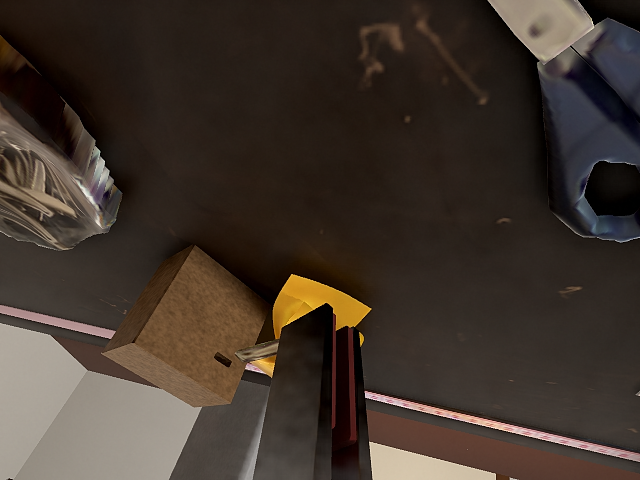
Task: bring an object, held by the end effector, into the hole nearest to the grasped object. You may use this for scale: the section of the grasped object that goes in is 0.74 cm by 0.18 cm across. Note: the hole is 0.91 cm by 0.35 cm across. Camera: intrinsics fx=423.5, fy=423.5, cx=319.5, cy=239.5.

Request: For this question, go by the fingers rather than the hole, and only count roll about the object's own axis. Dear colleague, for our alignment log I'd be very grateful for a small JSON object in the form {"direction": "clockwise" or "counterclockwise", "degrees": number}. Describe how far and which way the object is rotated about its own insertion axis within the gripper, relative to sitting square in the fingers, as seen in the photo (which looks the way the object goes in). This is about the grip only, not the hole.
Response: {"direction": "clockwise", "degrees": 12}
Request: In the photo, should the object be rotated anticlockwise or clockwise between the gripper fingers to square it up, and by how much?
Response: It should be rotated 12° anticlockwise between the fingers.
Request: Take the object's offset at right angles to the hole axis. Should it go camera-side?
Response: Yes.
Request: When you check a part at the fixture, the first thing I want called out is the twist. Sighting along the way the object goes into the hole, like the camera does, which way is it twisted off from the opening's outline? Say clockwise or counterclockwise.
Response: clockwise
